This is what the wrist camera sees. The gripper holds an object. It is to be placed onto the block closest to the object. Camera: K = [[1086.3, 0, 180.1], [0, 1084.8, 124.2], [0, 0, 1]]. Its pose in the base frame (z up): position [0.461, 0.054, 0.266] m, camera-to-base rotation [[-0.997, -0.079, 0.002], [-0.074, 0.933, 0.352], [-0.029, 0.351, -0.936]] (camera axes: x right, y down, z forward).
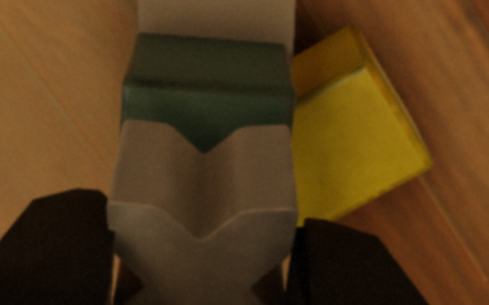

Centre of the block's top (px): (202, 167)
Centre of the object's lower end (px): (203, 194)
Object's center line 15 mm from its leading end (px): (200, 247)
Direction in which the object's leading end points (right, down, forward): [0.04, -0.44, 0.90]
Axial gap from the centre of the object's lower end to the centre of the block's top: 19 mm
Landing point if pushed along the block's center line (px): (204, 148)
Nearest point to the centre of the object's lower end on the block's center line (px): (201, 214)
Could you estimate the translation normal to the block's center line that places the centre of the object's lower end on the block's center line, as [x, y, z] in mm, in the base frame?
[0.0, 3.5, 0.0]
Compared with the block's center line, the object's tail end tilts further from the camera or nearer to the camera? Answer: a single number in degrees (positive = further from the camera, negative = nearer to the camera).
6
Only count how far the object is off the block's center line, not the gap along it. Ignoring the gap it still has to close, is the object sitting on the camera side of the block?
Yes
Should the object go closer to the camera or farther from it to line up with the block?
Farther
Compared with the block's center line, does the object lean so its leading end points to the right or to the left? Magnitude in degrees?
1 deg right
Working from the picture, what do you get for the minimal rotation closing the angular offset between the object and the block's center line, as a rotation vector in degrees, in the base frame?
[6, 0, 0]
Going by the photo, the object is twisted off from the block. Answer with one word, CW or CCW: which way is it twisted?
CCW
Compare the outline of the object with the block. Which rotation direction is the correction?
Clockwise
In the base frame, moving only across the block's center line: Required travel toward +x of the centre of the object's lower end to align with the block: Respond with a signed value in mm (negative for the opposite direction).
0
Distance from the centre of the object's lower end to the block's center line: 3 mm
